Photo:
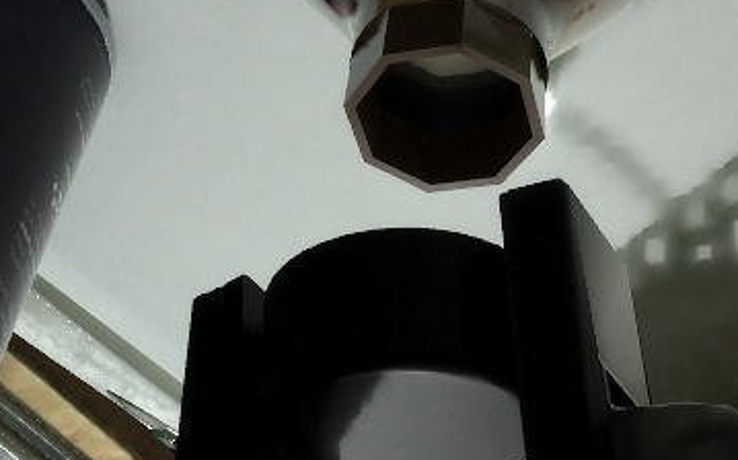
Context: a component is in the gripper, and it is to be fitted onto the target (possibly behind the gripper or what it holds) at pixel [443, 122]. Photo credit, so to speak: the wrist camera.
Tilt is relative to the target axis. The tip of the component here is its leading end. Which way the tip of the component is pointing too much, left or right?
It points too much to the left.

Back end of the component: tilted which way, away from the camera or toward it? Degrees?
Away from the camera, 9°

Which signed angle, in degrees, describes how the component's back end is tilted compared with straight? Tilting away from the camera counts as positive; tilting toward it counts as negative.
+9°

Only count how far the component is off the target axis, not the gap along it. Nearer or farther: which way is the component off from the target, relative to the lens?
Farther

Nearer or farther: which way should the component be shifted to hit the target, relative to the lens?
Nearer

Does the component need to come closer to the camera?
Yes.

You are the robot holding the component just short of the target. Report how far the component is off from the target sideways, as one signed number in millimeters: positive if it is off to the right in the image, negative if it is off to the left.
-2.4 mm

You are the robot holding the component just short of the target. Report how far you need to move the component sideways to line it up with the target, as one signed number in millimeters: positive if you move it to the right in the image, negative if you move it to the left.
+2.4 mm
